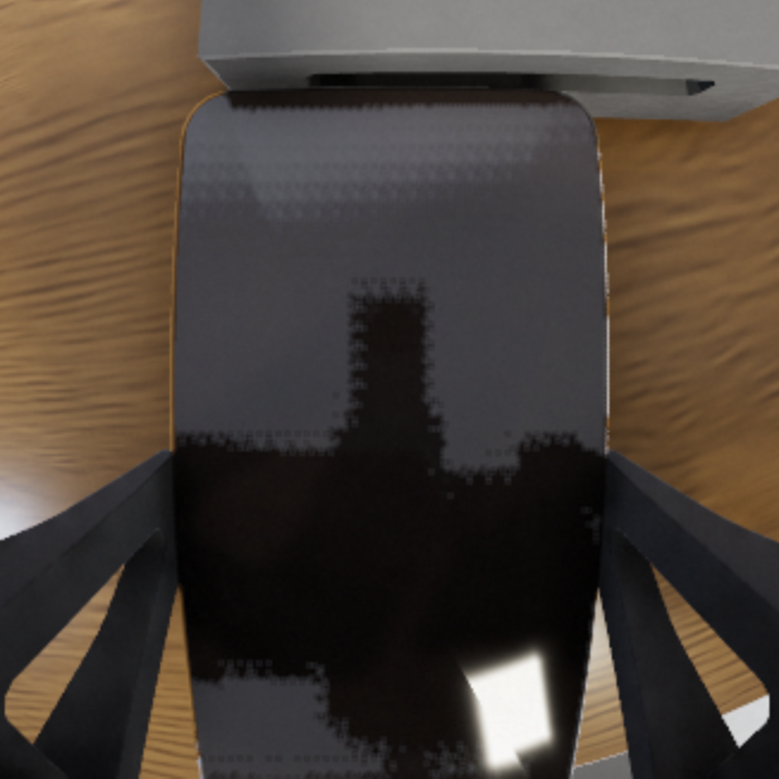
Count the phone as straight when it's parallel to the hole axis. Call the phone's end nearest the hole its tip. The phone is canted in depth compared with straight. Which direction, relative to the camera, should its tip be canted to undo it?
Toward the camera
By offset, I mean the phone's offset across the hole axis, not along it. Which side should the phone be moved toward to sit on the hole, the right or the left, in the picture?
right
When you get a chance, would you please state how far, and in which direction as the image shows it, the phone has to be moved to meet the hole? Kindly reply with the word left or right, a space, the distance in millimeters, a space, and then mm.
right 23.8 mm
